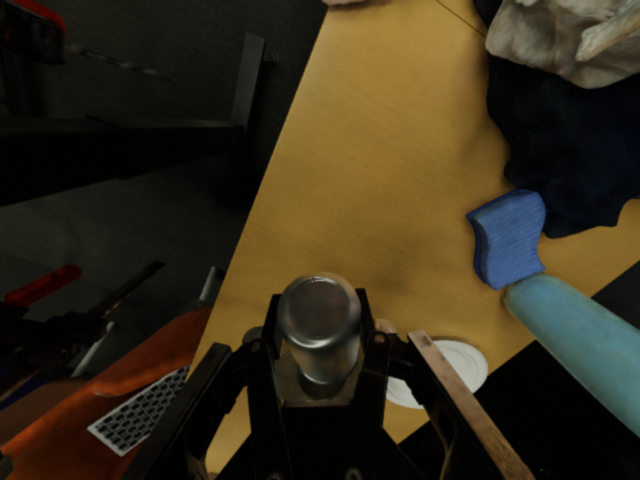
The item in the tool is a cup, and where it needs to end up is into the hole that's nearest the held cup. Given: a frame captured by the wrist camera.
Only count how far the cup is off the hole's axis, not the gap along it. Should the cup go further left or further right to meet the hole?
left
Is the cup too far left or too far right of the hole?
right
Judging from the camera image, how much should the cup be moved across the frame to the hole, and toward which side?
10 mm toward the left
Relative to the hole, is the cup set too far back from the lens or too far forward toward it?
Too far forward toward the lens, 13 mm.
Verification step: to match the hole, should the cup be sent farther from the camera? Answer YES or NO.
YES
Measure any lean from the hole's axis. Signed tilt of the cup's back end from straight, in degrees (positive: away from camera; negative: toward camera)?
-6°
